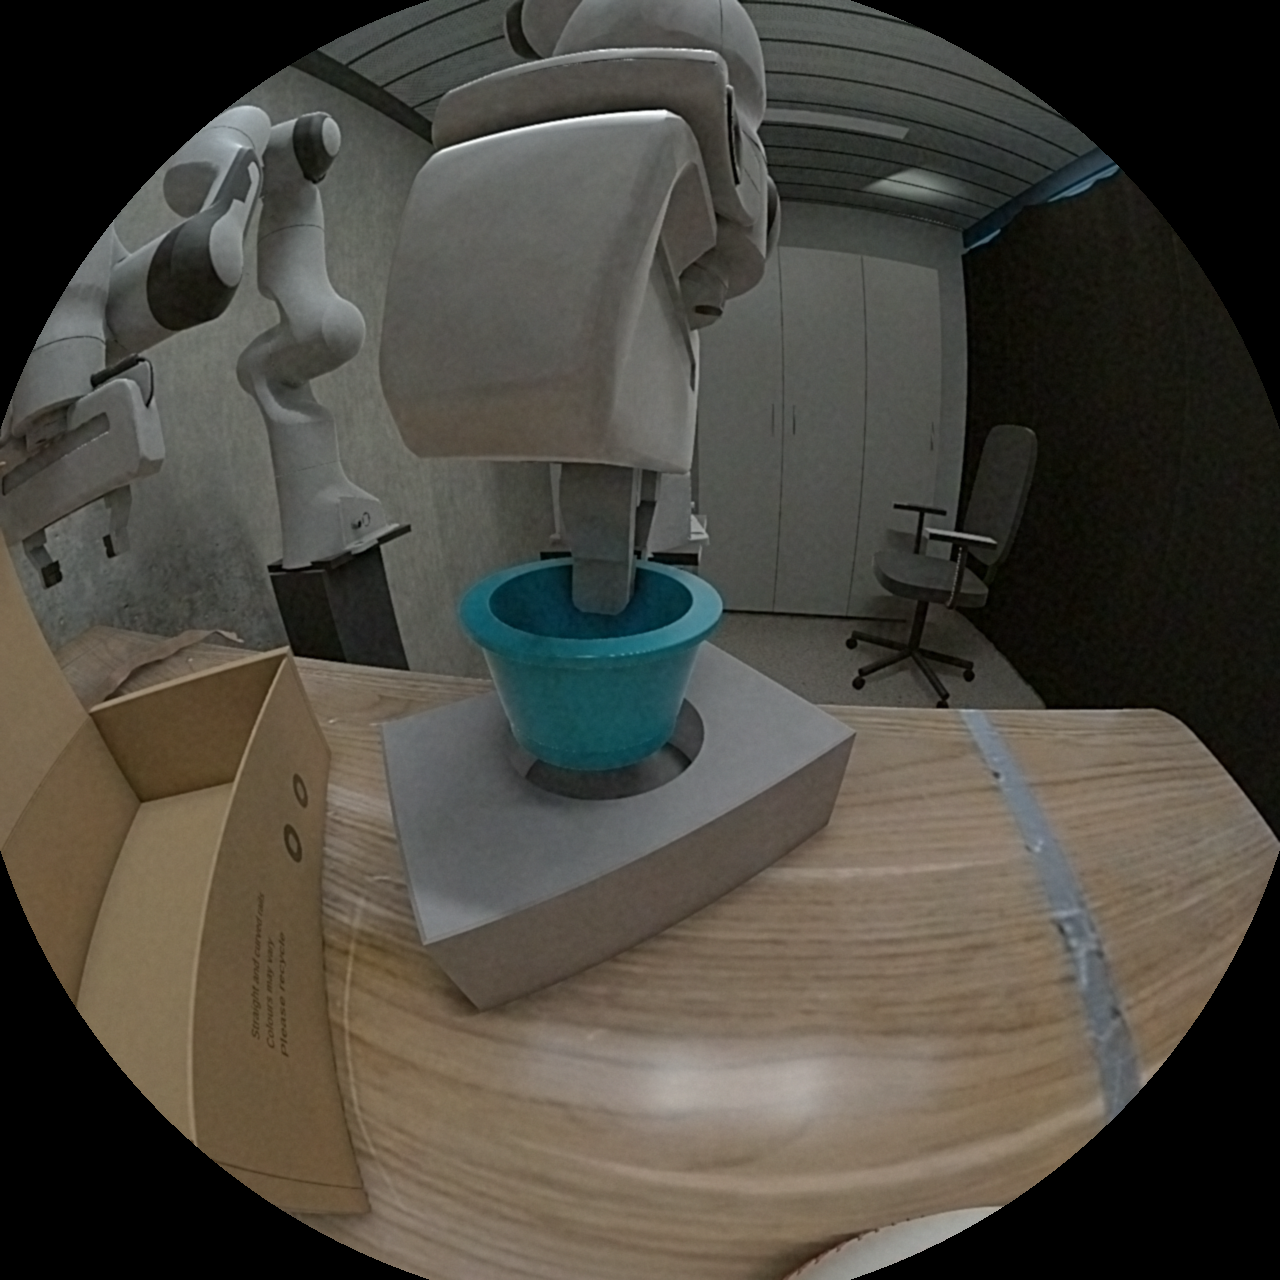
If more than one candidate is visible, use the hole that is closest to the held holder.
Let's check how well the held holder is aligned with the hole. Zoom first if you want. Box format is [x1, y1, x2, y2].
[460, 450, 900, 890]
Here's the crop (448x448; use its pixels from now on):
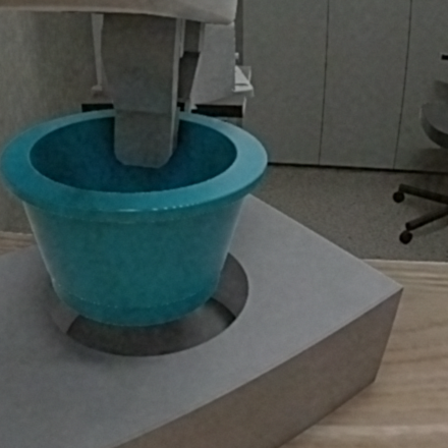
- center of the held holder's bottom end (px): (135, 269)
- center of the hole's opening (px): (147, 284)
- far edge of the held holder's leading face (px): (132, 226)
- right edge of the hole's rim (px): (245, 273)
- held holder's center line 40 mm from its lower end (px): (132, 154)
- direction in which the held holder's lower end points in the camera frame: [-0.03, 0.89, 0.45]
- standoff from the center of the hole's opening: 3 mm
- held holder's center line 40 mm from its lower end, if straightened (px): (124, 154)
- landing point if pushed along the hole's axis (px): (136, 277)
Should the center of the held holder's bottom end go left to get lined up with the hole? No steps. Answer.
no
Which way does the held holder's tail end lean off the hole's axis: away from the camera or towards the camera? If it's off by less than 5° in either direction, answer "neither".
neither
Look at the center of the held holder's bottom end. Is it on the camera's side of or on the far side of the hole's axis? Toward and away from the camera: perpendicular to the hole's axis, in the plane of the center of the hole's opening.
far side
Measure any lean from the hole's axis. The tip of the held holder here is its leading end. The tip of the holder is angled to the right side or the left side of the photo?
It is angled to the left side.
